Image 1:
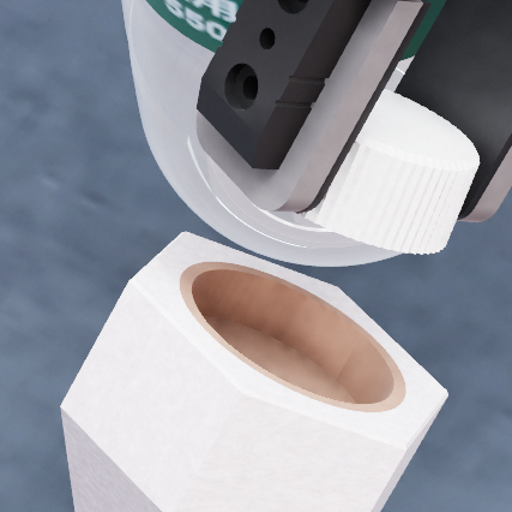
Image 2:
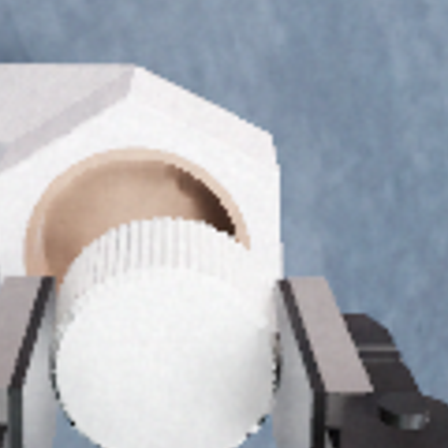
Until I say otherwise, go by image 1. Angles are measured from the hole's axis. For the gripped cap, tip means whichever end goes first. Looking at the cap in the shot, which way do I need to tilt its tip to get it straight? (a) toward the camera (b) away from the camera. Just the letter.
b
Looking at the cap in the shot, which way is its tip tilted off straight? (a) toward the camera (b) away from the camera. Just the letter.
a
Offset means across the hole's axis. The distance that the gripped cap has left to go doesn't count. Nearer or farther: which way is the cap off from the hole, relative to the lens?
Nearer
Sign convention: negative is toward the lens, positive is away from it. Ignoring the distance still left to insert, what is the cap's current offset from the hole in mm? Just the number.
-4.6
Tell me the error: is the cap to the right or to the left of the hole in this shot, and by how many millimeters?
To the left, 2.9 millimeters
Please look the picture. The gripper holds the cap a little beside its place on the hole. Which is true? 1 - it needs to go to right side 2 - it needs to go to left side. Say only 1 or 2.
1
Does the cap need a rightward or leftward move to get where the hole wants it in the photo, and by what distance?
Rightward, 2.9 mm
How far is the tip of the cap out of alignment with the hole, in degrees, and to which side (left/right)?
6.4 degrees, right
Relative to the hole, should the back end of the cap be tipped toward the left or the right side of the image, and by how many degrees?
Toward the right side, 6.4 degrees
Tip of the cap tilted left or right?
Right
